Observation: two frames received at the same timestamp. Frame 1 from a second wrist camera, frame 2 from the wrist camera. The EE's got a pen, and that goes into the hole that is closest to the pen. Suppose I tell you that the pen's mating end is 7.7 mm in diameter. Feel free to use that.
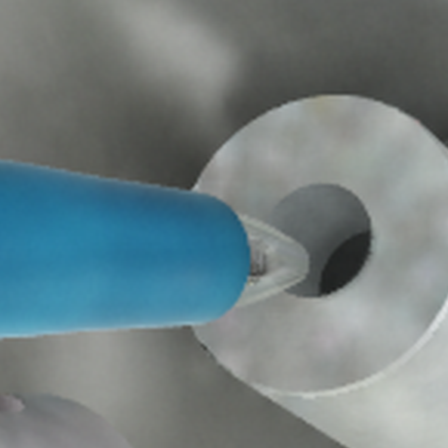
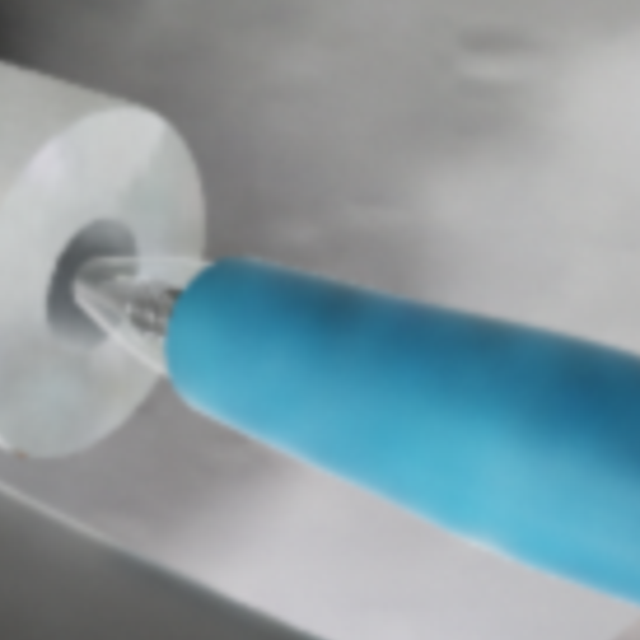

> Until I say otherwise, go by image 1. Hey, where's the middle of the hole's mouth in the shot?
(315, 239)

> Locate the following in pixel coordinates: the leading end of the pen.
(290, 262)

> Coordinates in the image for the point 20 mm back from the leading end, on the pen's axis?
(154, 256)

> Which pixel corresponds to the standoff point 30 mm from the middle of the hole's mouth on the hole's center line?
(152, 110)

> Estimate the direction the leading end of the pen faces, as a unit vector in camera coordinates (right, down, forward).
[0.59, 0.17, 0.79]

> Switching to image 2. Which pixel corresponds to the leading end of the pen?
(94, 283)

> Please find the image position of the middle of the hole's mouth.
(93, 285)

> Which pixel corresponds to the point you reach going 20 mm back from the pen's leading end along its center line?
(289, 357)

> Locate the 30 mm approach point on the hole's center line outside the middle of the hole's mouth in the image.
(475, 428)

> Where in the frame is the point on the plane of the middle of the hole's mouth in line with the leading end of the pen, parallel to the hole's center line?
(71, 274)

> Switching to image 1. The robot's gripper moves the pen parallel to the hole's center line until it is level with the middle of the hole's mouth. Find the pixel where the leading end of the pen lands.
(300, 270)

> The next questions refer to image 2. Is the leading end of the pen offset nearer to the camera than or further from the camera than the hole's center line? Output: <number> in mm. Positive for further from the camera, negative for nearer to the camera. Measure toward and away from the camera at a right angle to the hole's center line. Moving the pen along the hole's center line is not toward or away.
-2.8

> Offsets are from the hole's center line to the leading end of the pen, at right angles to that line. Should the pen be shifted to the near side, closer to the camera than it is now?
No

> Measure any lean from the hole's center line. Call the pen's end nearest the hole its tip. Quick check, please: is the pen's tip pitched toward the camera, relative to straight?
No

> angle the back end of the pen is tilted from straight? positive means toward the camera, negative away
+17°

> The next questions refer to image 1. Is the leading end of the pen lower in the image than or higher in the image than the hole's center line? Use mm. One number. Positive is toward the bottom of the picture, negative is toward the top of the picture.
2.3

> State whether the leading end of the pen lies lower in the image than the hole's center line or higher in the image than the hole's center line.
lower

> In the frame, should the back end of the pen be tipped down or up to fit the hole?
up

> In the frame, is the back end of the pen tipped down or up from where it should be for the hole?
down
